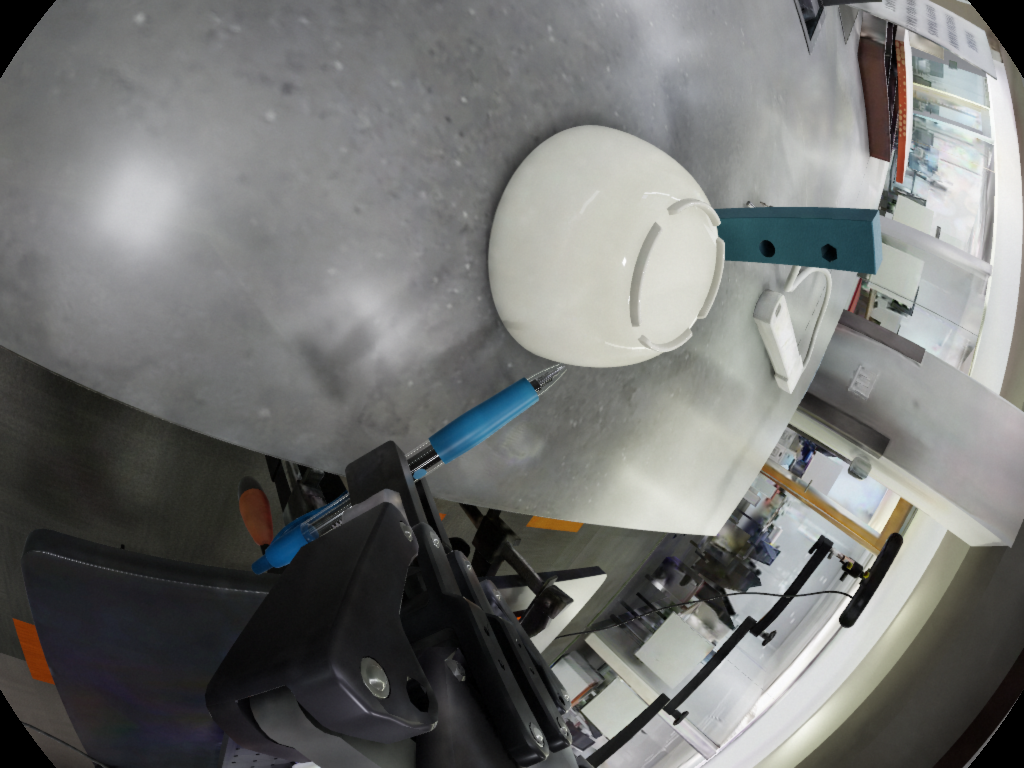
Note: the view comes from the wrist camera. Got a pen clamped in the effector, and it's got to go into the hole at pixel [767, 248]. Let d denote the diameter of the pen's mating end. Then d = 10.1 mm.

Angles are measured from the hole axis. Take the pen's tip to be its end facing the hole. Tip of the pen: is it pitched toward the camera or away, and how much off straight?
Toward, 9°
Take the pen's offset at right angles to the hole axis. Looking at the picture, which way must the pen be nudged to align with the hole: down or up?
Down
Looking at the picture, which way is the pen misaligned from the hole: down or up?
Up
